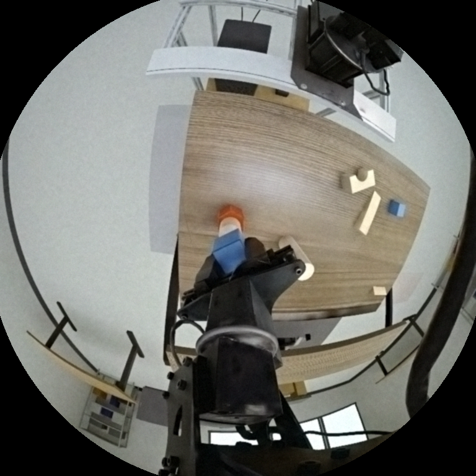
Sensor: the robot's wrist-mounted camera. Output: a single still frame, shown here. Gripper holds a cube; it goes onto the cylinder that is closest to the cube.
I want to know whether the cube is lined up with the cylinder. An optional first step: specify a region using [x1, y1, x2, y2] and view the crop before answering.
[180, 200, 280, 300]
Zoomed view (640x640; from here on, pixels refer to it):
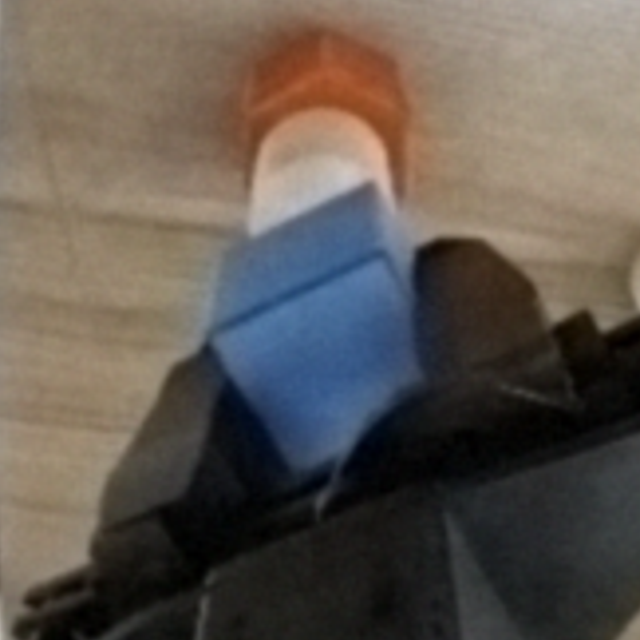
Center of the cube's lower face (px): (332, 283)
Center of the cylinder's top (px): (322, 226)
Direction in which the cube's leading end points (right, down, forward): [-0.05, -0.40, 0.92]
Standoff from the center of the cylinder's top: 3.0 cm
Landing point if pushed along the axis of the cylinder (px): (330, 213)
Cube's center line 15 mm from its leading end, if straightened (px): (334, 326)
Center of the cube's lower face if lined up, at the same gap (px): (323, 298)
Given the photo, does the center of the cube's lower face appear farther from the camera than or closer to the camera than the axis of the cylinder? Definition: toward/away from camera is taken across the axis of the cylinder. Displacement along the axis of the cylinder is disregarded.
Closer
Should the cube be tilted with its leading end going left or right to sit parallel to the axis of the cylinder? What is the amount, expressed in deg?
0.1 deg right
